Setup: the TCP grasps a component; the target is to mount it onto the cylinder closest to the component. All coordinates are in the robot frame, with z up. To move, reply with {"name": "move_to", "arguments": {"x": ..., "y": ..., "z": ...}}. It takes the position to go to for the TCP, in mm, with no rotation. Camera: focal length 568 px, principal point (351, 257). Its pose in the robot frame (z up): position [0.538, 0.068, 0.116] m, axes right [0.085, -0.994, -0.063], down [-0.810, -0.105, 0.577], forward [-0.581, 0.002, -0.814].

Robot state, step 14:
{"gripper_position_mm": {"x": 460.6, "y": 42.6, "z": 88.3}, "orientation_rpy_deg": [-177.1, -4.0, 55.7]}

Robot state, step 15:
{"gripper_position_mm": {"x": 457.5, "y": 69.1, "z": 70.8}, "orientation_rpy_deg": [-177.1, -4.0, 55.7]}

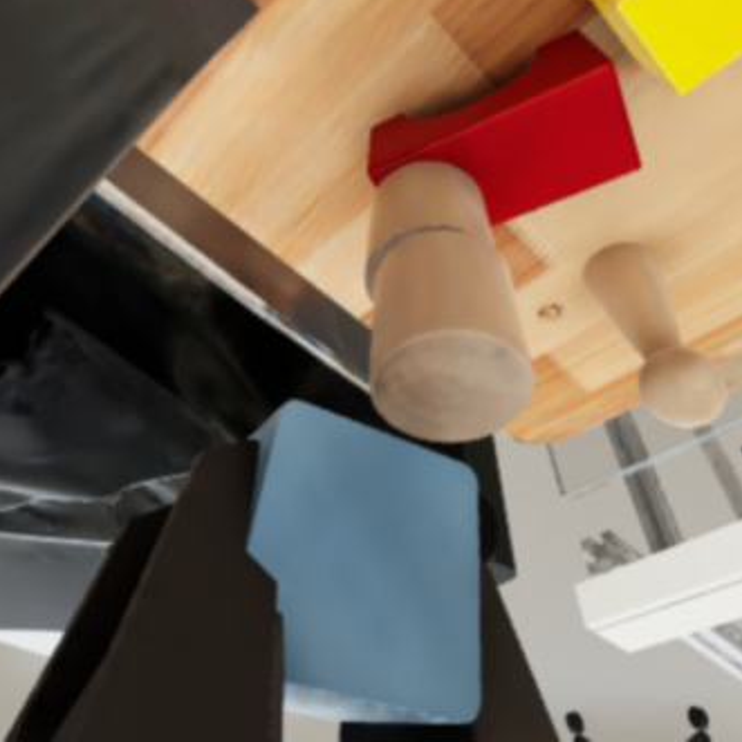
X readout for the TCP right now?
457.5

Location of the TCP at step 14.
{"x": 460.6, "y": 42.6, "z": 88.3}

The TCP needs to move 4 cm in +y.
{"name": "move_to", "arguments": {"x": 457.5, "y": 109.1, "z": 70.8}}
